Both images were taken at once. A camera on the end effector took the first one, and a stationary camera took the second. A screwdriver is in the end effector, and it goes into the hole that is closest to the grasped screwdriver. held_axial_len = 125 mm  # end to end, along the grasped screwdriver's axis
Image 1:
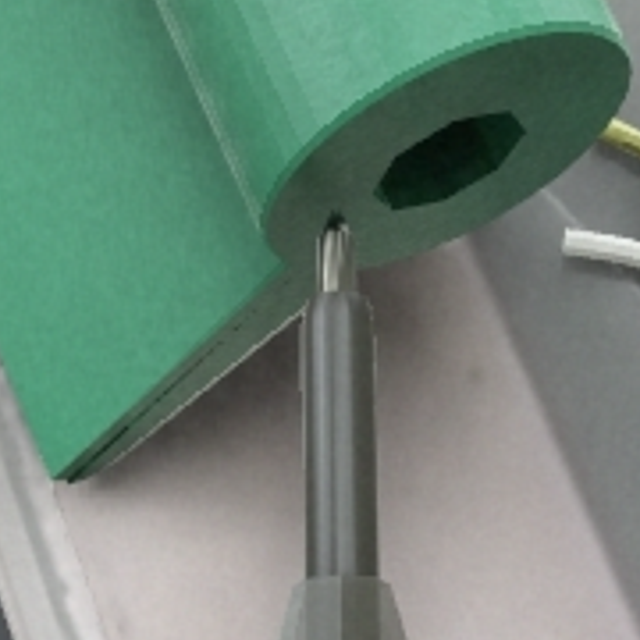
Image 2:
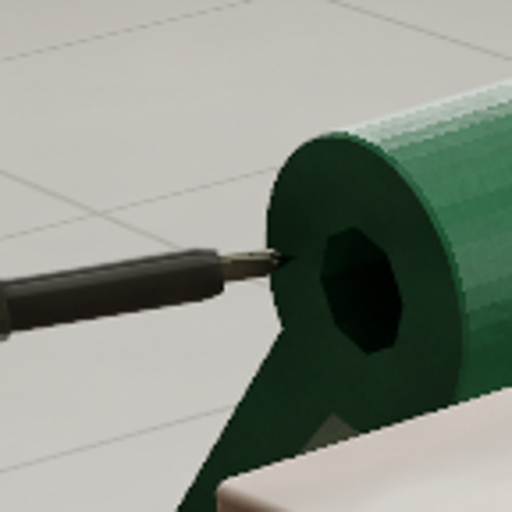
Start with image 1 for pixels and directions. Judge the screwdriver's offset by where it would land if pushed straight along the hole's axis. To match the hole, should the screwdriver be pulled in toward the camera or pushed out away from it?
Pushed out
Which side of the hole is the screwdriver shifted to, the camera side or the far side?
The camera side, 3.7 mm.
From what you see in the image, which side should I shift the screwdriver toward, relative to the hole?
The right
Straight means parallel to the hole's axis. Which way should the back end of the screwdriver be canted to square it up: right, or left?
It should be canted right.
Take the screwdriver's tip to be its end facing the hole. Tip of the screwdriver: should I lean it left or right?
Left.
